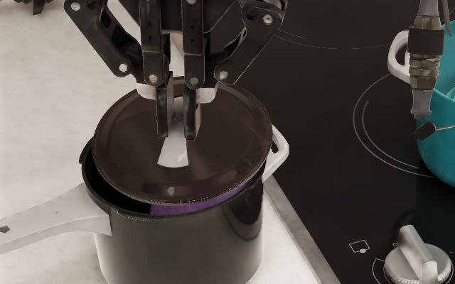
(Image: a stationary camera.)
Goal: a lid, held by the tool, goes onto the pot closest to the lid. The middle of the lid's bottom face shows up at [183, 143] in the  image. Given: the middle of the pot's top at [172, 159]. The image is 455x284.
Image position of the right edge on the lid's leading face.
[270, 132]

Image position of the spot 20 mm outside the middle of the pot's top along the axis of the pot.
[169, 133]

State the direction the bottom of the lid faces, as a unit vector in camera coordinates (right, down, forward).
[0.08, 0.72, 0.69]

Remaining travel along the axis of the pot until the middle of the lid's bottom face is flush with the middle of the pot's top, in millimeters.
8.9 mm

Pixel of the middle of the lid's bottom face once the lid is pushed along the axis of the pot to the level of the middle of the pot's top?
[184, 154]

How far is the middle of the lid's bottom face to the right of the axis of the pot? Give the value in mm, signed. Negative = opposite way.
7.6

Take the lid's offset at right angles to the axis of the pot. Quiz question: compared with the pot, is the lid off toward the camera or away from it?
Away from it

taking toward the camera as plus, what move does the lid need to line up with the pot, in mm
+3.6 mm

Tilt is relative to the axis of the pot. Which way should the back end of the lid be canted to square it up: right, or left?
It should be canted right.

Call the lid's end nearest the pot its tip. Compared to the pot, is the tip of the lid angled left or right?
Right.

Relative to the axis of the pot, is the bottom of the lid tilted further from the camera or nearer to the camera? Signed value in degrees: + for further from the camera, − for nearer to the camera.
7

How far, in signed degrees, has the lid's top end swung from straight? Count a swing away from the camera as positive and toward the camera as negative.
-7°
